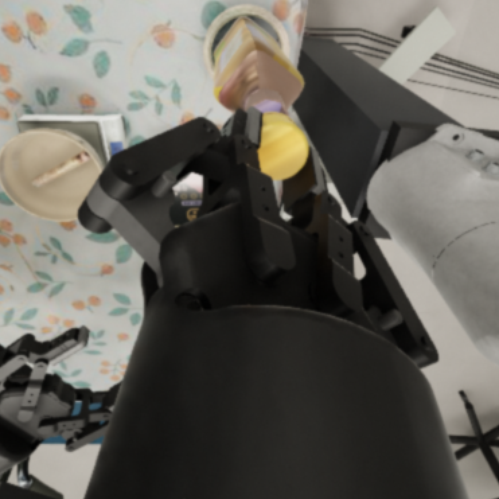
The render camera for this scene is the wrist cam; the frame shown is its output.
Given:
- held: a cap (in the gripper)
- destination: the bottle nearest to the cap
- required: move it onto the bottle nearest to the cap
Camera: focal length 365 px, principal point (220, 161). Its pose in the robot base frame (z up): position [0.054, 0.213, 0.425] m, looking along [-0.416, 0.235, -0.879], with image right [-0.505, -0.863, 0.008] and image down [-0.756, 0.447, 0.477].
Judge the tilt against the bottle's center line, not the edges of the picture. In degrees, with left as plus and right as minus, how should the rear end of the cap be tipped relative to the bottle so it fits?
+7°
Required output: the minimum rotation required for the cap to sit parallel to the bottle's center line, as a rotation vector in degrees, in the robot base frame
[-8, -7, 0]
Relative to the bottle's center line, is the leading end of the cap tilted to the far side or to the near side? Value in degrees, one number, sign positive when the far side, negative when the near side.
8
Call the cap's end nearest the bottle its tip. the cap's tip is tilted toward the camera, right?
no
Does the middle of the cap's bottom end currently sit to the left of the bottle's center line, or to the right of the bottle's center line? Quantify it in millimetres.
3 mm left
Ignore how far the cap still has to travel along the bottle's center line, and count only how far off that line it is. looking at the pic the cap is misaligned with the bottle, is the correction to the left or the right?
to the right
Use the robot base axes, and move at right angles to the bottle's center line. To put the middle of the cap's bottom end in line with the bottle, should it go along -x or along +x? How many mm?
1 mm -x
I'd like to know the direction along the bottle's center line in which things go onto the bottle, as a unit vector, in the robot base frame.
[0.00, 0.00, -1.00]
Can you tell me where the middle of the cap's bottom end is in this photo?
(270, 140)
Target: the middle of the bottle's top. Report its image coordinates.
(267, 117)
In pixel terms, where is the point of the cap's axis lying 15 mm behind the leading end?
(276, 148)
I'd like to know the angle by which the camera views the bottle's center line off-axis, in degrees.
23
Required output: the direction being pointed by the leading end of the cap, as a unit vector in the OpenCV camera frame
[-0.07, -0.32, 0.95]
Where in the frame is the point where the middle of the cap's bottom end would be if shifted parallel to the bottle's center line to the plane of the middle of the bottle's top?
(263, 117)
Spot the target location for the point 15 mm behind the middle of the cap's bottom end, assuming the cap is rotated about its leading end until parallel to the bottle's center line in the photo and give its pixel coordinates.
(274, 153)
